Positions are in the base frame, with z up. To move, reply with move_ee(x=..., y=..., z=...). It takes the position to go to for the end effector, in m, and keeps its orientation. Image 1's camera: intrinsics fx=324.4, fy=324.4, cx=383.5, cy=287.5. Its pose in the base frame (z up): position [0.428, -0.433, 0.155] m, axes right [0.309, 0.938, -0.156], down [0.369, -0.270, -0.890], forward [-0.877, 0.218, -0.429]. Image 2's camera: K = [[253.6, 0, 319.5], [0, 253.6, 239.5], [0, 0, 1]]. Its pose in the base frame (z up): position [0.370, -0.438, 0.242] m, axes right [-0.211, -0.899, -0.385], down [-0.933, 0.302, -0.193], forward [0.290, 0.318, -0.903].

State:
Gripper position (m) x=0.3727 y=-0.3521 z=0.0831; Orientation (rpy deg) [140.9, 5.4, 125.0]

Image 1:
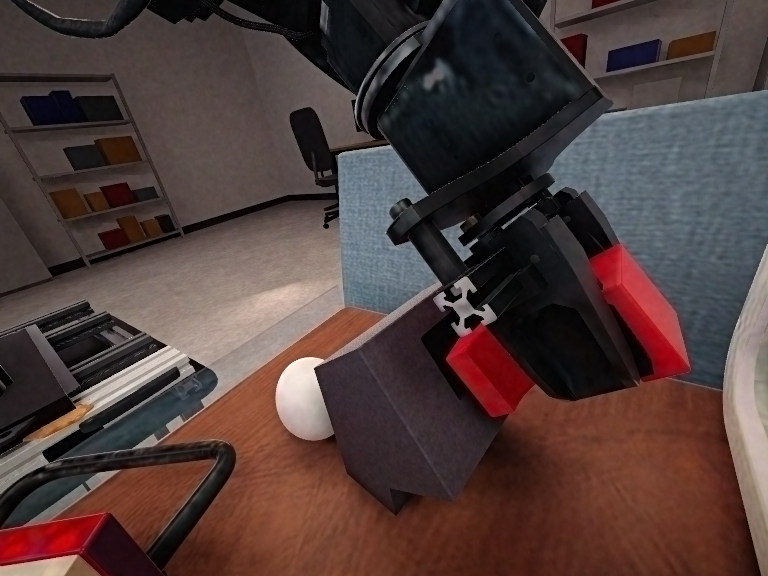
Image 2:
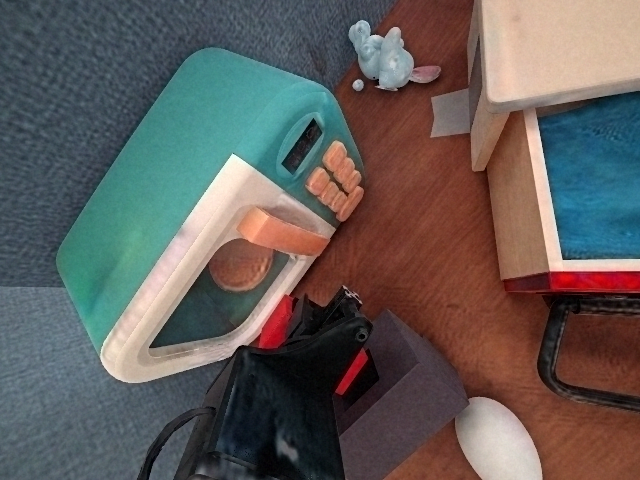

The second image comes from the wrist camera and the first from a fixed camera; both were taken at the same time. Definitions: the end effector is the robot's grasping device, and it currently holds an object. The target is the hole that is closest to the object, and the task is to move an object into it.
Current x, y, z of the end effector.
x=0.3727 y=-0.3521 z=0.0831
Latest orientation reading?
[140.9, 5.4, 125.0]
